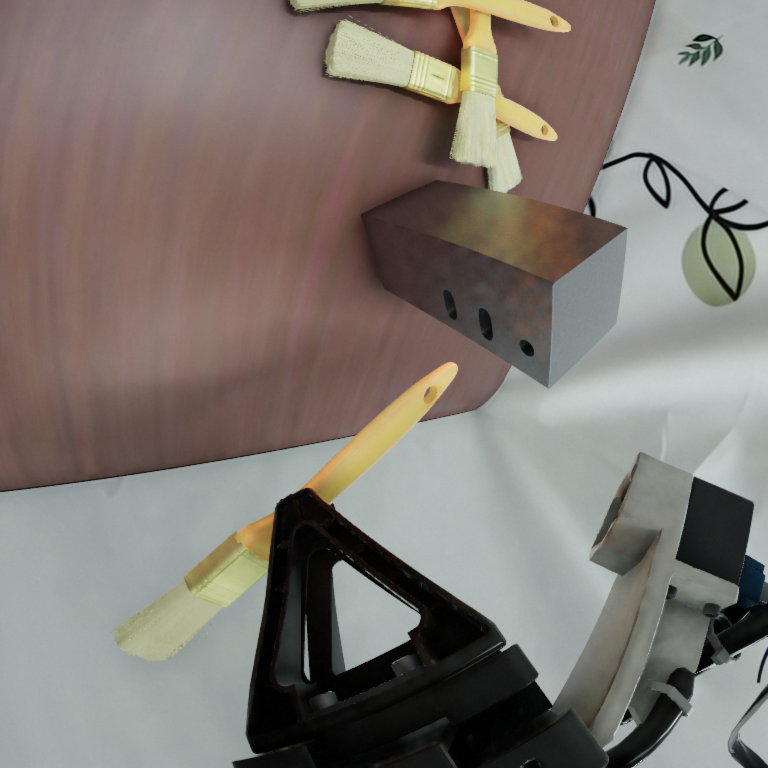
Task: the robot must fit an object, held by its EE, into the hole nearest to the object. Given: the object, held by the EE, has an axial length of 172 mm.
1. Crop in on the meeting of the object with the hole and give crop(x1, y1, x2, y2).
crop(310, 230, 550, 470)
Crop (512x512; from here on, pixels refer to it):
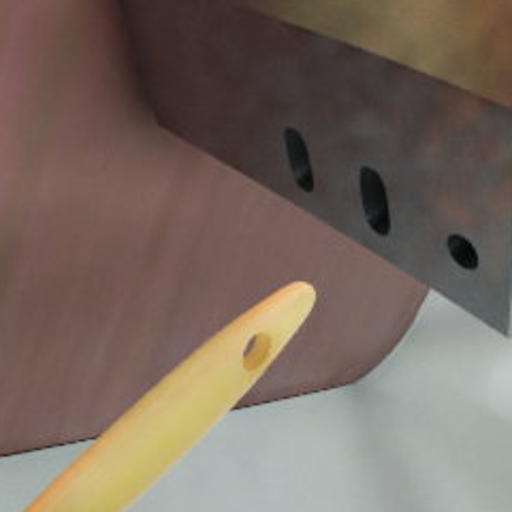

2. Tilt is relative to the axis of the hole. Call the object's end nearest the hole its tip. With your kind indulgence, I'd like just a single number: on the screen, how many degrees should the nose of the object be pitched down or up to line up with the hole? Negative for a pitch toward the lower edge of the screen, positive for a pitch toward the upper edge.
-7°

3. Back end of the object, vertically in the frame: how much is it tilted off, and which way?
7°, down

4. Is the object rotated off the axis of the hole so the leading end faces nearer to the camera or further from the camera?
Further

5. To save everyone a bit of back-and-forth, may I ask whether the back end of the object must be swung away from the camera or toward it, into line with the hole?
Away

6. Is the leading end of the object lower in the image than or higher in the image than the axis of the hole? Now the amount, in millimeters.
Lower, 6.2 mm

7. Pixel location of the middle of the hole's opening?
(374, 201)

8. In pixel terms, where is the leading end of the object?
(310, 288)

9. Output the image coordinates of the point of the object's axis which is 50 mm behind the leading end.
(117, 470)

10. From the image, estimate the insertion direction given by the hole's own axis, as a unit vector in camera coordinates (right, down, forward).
[0.80, -0.56, 0.24]

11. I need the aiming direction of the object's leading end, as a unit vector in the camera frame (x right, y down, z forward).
[0.71, -0.63, 0.30]

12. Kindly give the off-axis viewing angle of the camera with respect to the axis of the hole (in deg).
59 degrees

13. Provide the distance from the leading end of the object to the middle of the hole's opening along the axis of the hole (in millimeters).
22.8 mm

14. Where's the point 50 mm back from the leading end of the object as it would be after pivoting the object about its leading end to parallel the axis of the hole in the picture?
(93, 445)

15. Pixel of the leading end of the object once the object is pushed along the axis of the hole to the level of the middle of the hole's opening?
(393, 226)
